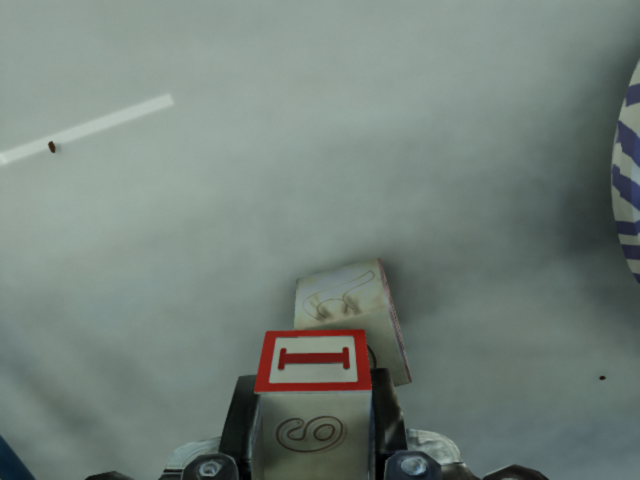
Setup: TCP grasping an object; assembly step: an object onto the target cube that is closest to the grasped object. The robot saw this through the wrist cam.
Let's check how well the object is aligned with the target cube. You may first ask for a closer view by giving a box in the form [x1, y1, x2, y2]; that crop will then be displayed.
[150, 90, 540, 480]
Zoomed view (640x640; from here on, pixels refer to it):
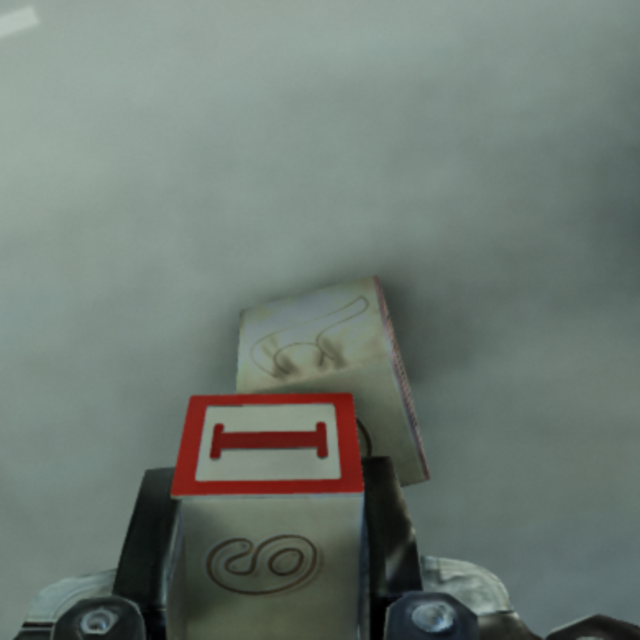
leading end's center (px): (271, 463)
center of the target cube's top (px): (335, 440)
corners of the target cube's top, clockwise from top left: (234, 395), (395, 355), (431, 482), (281, 517)
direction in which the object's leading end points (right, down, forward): [0.00, -0.37, 0.93]
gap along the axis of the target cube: 2.4 mm
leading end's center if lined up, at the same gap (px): (336, 448)
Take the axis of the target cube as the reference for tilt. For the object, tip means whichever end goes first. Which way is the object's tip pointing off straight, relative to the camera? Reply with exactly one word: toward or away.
away
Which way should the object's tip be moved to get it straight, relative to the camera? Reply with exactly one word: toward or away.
toward
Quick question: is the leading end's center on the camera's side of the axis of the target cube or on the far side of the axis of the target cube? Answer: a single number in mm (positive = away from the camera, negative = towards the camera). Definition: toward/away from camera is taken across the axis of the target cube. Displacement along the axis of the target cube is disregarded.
+2.8
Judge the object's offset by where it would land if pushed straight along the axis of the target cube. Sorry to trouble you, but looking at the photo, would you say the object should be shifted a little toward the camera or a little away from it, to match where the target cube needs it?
toward
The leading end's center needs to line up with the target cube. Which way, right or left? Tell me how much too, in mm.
12.3 mm right
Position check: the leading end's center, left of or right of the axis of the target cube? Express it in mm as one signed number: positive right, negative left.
-12.3
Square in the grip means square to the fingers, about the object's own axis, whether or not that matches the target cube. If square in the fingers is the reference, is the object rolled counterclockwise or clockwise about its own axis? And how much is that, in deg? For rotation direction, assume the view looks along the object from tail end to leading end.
1.8° clockwise
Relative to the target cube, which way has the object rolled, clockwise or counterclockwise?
clockwise
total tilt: 4.7°
